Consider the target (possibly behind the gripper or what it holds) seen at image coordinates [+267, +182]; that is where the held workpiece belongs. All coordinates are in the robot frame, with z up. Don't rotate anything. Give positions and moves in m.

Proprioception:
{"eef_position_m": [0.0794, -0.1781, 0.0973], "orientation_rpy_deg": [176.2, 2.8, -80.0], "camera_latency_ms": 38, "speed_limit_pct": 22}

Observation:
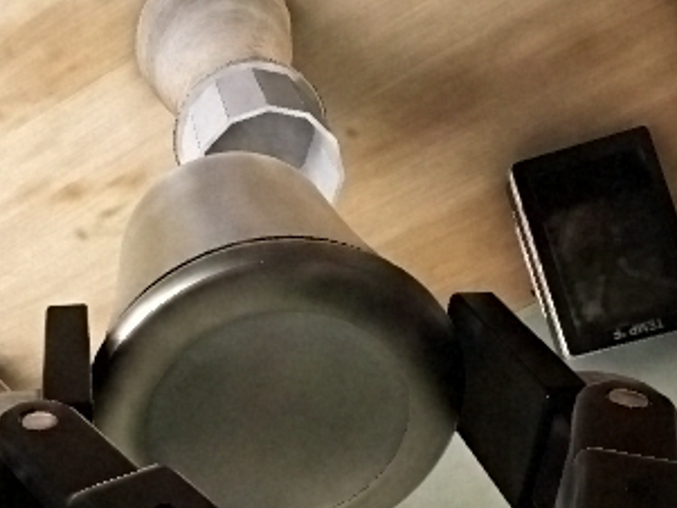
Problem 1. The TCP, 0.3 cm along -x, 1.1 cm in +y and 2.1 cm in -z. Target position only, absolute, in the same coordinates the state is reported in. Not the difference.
[0.0764, -0.1671, 0.0763]
